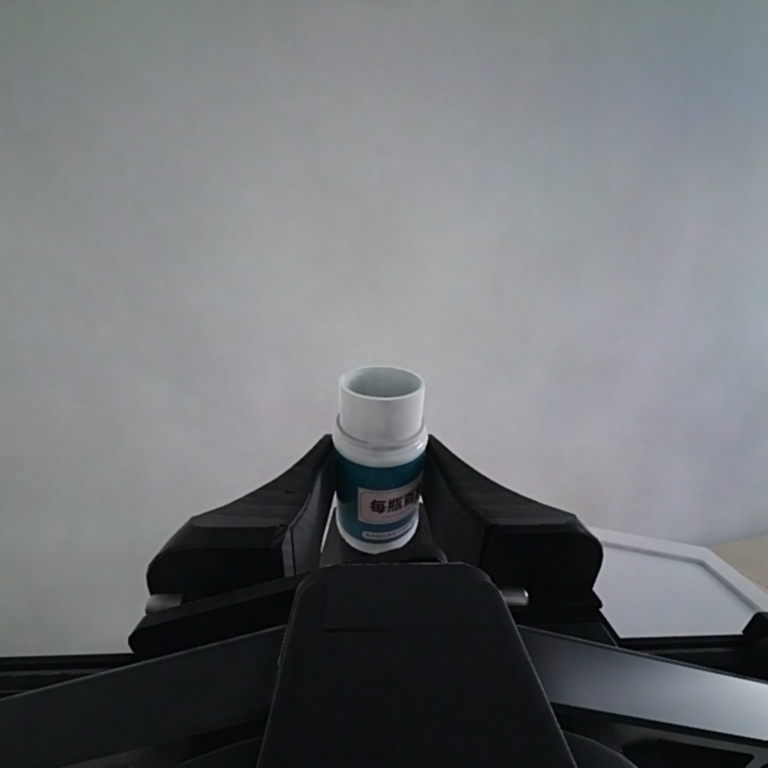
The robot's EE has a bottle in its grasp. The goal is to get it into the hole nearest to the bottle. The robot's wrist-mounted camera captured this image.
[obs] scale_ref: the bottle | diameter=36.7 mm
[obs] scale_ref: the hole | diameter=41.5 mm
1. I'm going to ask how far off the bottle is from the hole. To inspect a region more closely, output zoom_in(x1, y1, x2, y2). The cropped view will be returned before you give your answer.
zoom_in(230, 380, 540, 690)
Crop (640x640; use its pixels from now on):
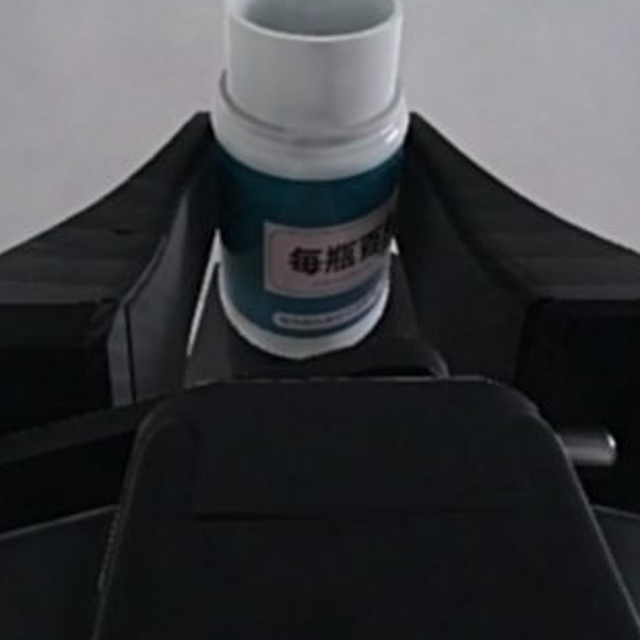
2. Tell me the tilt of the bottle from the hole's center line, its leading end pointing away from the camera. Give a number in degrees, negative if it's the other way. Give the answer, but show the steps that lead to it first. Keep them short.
If it were straight, the bottle would be seen about 33° from end-on
It's seen about 40° from end-on
Its rear end leans 40 - 33 = 7° away from the camera, so its leading end points towards the camera
Final answer: -7
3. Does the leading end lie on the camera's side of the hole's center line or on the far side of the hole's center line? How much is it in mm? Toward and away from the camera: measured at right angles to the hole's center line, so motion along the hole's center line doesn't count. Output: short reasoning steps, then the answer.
Leading end at (303, 282), hole at (312, 329)
Gap along the axis ≈ 18.8 mm
Pushed straight in, it lands at (311, 330)
Its miss has a component of 0.5 px towards the camera
Scale that way ≈ 4.17 px/mm
Offset = 0.5 / 4.17 = 0.1 mm
Final answer: 0.1 mm to the camera's side
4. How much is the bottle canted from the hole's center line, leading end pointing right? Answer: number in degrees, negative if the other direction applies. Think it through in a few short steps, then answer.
Leading end at (303, 282)
50 mm back along its center line: (310, 90)
If it were straight, that would be at (276, 111)
The difference has a component of 37.5 px right
At about 5.51 px/mm, that's 37.5 / 5.51 = 6.8 mm
Its rear end leans asin(6.8 / 50) = 8° that way, so its leading end points left
Final answer: -8
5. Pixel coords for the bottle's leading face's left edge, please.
(221, 291)
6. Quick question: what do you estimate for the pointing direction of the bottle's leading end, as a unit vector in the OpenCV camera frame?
[-0.04, 0.92, 0.40]
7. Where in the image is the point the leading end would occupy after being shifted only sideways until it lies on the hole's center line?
(305, 281)
